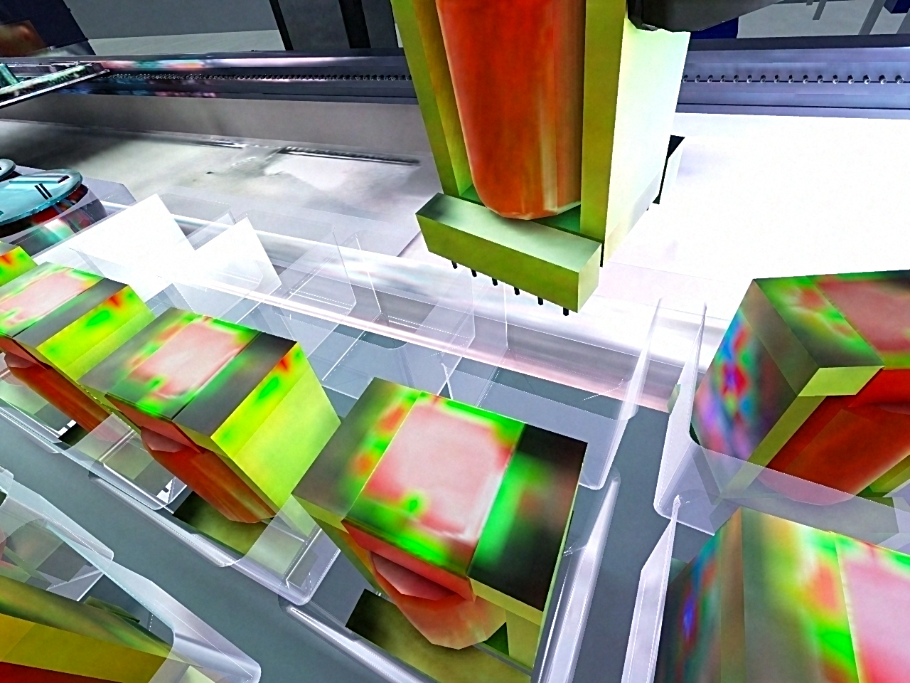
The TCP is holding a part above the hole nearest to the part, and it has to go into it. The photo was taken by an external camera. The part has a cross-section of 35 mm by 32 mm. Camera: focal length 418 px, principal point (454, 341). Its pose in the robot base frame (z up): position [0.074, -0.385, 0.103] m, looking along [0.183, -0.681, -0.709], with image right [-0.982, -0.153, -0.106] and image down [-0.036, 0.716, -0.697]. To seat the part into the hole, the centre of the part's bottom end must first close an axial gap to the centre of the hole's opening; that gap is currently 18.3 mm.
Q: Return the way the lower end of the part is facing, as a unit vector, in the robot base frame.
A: [-0.09, -0.16, -0.98]
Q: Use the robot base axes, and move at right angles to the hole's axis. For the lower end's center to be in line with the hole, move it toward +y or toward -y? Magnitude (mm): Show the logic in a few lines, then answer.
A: Move to the right ≈ 2.3 mm, along [-1.00, 0.05, 0.00]
Move away from the viewer ≈ -4.7 mm, along [-0.05, -1.00, 0.00]
y: 2.3 × 0.05 + -4.7 × -1.0 = 4.8 mm
Answer: +y, 4.8 mm
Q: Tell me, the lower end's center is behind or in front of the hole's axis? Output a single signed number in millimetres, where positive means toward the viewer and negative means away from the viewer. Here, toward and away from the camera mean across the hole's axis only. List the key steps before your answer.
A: Lower end at (549, 238), hole at (554, 322)
Gap along the axis ≈ 18.3 mm
Pushed straight in, it lands at (545, 308)
Its miss has a component of 13.9 px away from the viewer
Scale that way ≈ 2.98 px/mm
Offset = 13.9 / 2.98 = 4.7 mm
Answer: -4.7
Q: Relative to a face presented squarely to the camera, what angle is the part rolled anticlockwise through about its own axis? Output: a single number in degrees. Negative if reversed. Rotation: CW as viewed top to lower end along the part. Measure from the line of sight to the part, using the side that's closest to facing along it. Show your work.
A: Across its lower end, its midline runs from (497, 221) to (611, 259)
Square to the camera, that would run from (485, 245) to (618, 231)
So it's rolled about 33° clockwise
Answer: -33
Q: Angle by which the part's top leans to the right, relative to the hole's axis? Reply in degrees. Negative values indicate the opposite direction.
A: -5
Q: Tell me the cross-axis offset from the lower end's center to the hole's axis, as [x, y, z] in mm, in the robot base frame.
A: [-2.0, 4.8, 0.0]
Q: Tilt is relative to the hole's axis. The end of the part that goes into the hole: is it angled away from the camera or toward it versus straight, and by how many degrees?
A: Away from the camera, 9°
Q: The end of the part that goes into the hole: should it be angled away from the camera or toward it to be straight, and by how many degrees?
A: Toward the camera, 9°
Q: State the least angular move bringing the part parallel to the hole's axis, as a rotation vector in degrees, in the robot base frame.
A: [9, -5, 0]
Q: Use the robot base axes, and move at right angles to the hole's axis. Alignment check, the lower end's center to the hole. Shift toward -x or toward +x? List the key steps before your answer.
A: Move to the right ≈ 2.3 mm, along [-1.00, 0.05, 0.00]
Move away from the viewer ≈ -4.7 mm, along [-0.05, -1.00, 0.00]
x: 2.3 × -1.0 + -4.7 × -0.05 = -2.1 mm
Answer: -x
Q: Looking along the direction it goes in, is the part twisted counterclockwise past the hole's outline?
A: No.
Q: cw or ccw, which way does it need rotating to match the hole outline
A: ccw
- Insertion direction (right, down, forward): [0.11, 0.70, 0.71]
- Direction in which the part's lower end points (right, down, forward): [0.22, 0.58, 0.79]
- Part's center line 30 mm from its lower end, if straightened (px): (560, 62)
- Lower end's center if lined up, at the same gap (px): (560, 252)
